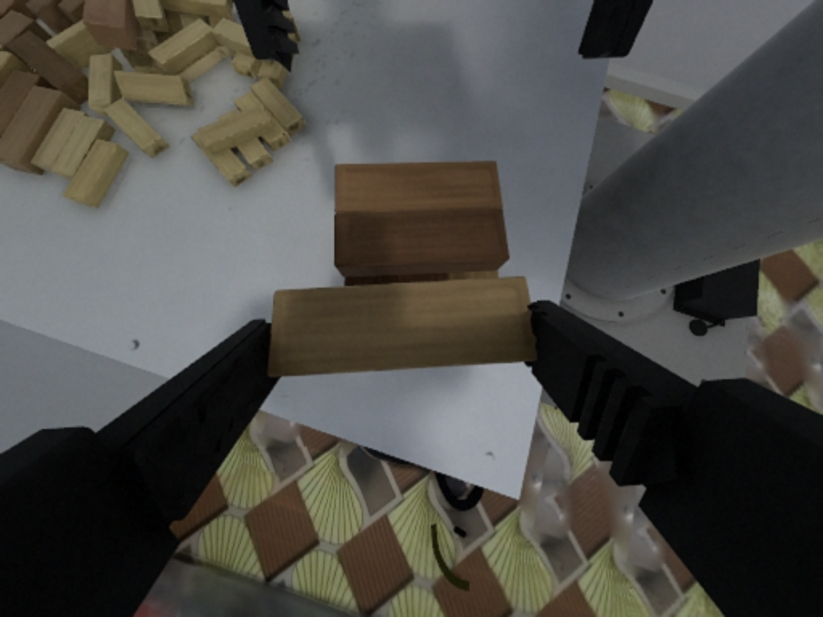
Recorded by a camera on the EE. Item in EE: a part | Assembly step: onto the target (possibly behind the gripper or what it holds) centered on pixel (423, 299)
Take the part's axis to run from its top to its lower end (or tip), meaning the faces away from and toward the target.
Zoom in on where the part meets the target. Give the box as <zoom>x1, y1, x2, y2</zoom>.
<zoom>220, 160, 560, 500</zoom>
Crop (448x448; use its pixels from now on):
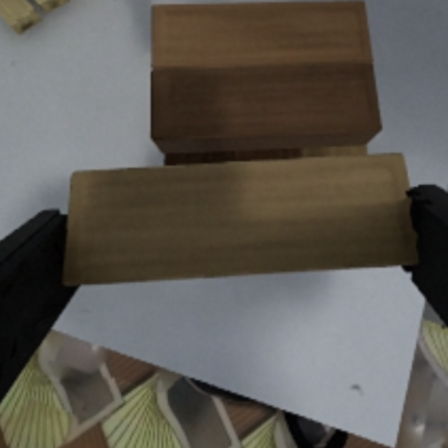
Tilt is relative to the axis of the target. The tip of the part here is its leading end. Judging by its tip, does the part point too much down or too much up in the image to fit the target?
down
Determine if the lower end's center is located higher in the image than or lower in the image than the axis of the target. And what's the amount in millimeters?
16.3 mm lower
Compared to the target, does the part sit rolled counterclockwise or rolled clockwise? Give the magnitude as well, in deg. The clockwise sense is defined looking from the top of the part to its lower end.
1° counterclockwise
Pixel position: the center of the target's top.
[268, 183]
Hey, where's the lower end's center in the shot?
[243, 226]
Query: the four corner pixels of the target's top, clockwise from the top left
[232, 150], [301, 147], [306, 218], [234, 221]
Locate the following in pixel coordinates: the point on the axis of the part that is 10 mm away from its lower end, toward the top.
[242, 218]
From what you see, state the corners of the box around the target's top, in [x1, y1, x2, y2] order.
[232, 147, 306, 221]
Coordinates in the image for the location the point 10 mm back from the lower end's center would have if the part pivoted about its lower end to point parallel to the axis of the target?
[243, 221]
